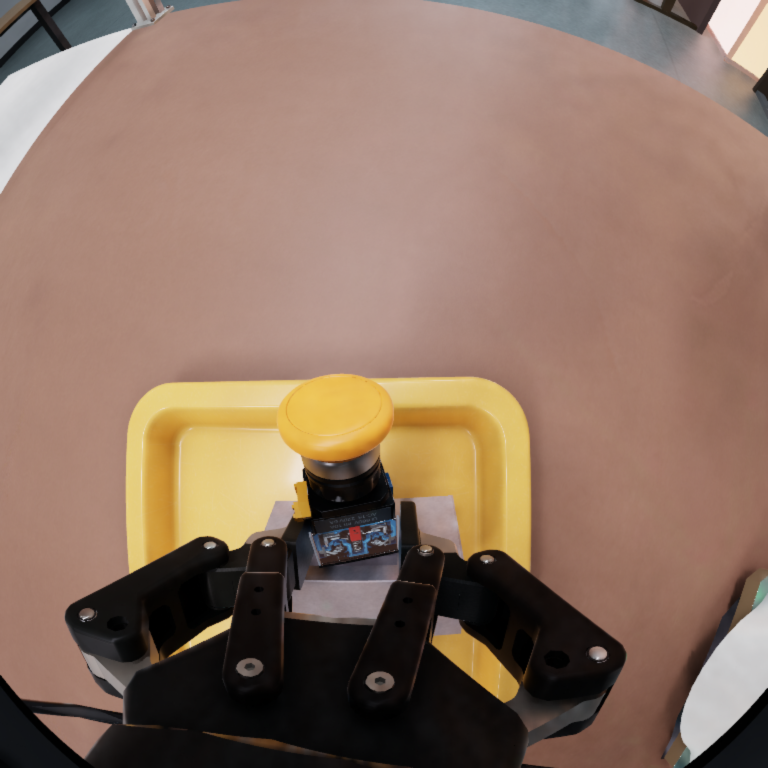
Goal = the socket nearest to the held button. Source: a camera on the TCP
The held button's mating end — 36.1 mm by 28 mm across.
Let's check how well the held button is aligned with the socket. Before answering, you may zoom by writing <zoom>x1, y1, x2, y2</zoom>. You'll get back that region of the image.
<zoom>220, 270, 580, 630</zoom>
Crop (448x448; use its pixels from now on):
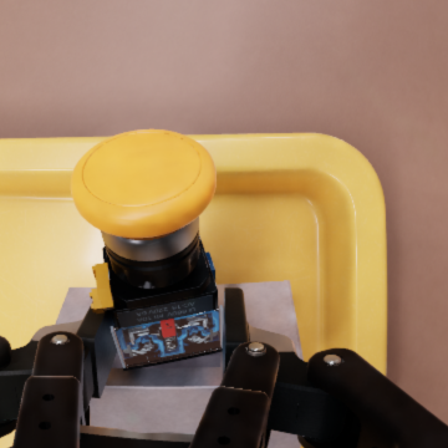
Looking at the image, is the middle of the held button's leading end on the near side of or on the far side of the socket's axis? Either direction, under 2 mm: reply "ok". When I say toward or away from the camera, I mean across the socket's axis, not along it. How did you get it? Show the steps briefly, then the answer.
Leading end at (167, 330), socket at (168, 337)
Gap along the axis ≈ 3.6 mm
Pushed straight in, it lands at (168, 337)
Its miss has a component of 0.6 px to the far side
Scale that way ≈ 1.86 px/mm
Offset = 0.6 / 1.86 = 0.3 mm
Answer: ok
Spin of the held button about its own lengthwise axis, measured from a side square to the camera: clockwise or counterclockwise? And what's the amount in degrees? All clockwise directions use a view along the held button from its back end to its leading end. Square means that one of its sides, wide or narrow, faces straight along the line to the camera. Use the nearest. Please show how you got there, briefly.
Across its leading end, its midline runs from (118, 339) to (214, 320)
Square to the camera, that would run from (118, 337) to (215, 322)
So it's rolled about 3° counterclockwise
Answer: counterclockwise, 3°
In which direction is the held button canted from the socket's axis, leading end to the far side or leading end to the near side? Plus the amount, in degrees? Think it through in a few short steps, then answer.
If it were straight, the held button would be seen about 46° from end-on
It's seen about 33° from end-on
Its back end leans 46 - 33 = 13° to the near side, so its leading end points to the far side
Answer: far side, 13°
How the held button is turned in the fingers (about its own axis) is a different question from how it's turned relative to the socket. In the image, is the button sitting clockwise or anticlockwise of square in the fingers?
anticlockwise
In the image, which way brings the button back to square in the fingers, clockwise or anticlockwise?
clockwise
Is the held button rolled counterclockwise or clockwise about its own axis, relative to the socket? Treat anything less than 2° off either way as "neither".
counterclockwise
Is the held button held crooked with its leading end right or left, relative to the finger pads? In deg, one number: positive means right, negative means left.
2
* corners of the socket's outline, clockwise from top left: (123, 311), (220, 308), (220, 367), (110, 367)
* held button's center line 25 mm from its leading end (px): (160, 289)
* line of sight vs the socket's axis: 45°
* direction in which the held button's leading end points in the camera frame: [0.04, 0.82, 0.58]
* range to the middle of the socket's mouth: 18.8 cm
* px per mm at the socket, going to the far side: 1.9
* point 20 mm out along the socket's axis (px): (161, 297)
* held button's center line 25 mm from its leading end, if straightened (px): (158, 278)
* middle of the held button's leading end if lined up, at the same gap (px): (167, 331)
